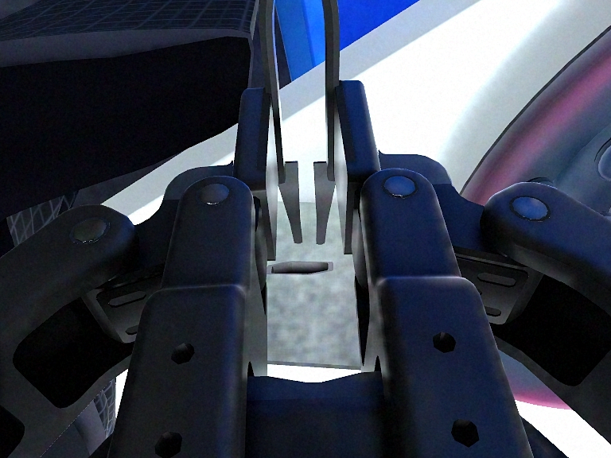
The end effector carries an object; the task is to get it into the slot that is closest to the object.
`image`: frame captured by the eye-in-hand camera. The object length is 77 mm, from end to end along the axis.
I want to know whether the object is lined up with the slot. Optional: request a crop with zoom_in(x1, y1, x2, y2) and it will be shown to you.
zoom_in(200, 90, 430, 320)
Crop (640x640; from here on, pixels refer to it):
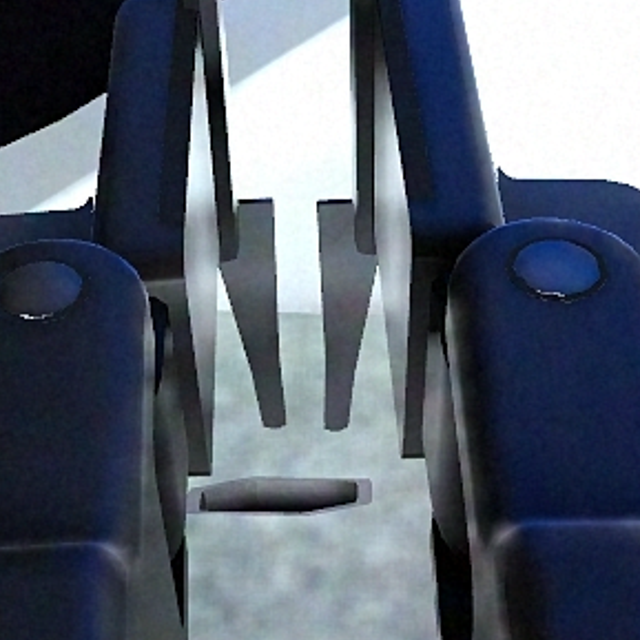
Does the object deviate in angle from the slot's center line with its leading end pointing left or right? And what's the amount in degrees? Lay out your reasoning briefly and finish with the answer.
Leading end at x=305, y=427
30 mm back along its center line: x=294, y=181
If it were straight, that would be at x=296, y=183
The difference has a component of 2.7 px left
At about 10.8 px/mm, that's 2.7 / 10.8 = 0.2 mm
Its tail end leans asin(0.2 / 30) = 0° that way
So: 0°
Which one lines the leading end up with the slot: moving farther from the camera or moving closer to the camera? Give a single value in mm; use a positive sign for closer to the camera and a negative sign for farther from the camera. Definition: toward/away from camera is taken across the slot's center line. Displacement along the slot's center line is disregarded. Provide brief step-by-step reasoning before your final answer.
Leading end at x=305, y=427, slot at x=279, y=496
Gap along the axis ≈ 6.3 mm
Pushed straight in, it lands at x=307, y=470
Its miss has a component of 24.0 px farther from the camera
Scale that way ≈ 6.28 px/mm
Offset = 24.0 / 6.28 = 3.8 mm
So: 3.8
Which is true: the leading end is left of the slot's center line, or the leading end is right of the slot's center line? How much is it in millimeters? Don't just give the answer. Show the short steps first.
Leading end at x=305, y=427, slot at x=279, y=496
Gap along the axis ≈ 6.3 mm
Pushed straight in, it lands at x=307, y=470
Its miss has a component of 29.1 px right
Scale that way ≈ 9.09 px/mm
Offset = 29.1 / 9.09 = 3.2 mm
So: 3.2 mm right
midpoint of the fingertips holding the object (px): x=289, y=80
